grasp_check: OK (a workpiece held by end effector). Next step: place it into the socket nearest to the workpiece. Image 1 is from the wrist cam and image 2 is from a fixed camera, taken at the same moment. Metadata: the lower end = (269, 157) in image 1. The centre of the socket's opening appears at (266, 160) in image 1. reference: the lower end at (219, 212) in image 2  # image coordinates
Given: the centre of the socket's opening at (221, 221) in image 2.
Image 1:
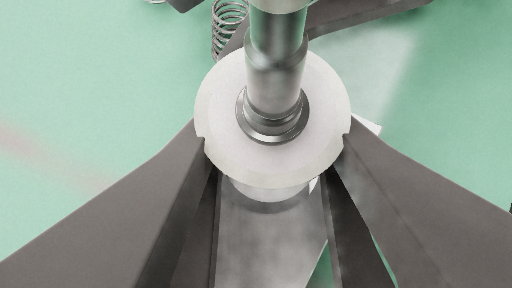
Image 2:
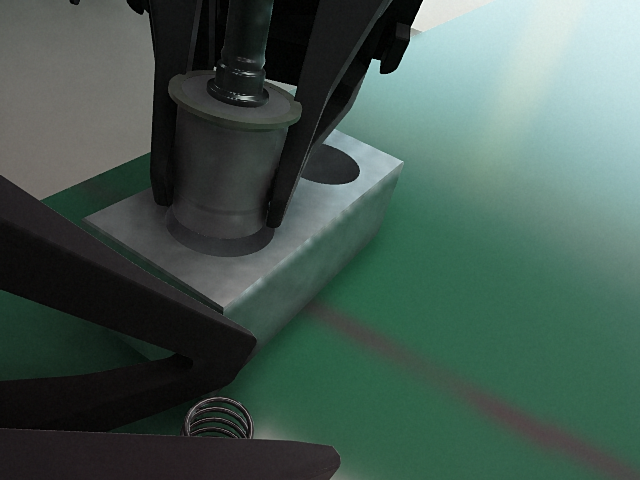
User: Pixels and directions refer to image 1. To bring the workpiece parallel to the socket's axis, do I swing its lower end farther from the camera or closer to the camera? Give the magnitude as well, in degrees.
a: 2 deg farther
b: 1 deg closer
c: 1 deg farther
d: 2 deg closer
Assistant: d
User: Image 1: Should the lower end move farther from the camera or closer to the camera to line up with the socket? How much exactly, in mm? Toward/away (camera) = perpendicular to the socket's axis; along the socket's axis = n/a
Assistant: 0.1 mm closer
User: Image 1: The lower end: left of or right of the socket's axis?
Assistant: Right
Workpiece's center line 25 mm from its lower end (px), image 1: (271, 124)
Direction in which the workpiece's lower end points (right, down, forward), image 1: [0.01, 0.30, 0.95]
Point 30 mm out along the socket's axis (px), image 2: (235, 120)
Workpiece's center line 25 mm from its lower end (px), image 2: (232, 125)
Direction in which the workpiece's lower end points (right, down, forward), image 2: [-0.23, 0.80, 0.55]
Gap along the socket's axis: 3.1 mm
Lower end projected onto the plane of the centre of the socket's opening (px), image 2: (218, 221)
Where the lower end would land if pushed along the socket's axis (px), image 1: (269, 160)
